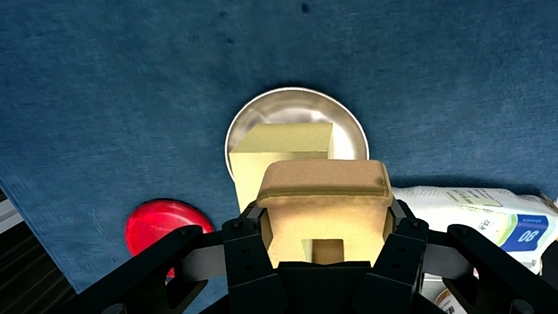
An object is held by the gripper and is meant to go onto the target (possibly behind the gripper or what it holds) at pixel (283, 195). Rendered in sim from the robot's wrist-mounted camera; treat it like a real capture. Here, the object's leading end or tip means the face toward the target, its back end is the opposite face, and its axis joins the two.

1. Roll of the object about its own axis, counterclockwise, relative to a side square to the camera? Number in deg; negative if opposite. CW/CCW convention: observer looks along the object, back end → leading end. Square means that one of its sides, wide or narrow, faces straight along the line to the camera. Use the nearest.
+1.8
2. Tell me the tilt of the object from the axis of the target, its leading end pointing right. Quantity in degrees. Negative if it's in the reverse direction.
-2.6
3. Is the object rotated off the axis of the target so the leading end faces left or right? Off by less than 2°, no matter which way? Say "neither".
left
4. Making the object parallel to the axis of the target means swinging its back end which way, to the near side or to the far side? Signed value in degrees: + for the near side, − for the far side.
+12.7
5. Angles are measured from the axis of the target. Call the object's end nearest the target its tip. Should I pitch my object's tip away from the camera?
Yes.
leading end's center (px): (326, 217)
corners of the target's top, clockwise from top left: (228, 153), (329, 153), (330, 231), (242, 231)
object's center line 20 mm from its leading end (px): (326, 242)
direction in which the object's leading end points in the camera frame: [-0.02, -0.60, 0.80]
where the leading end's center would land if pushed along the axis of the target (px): (327, 201)
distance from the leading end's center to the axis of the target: 34 mm
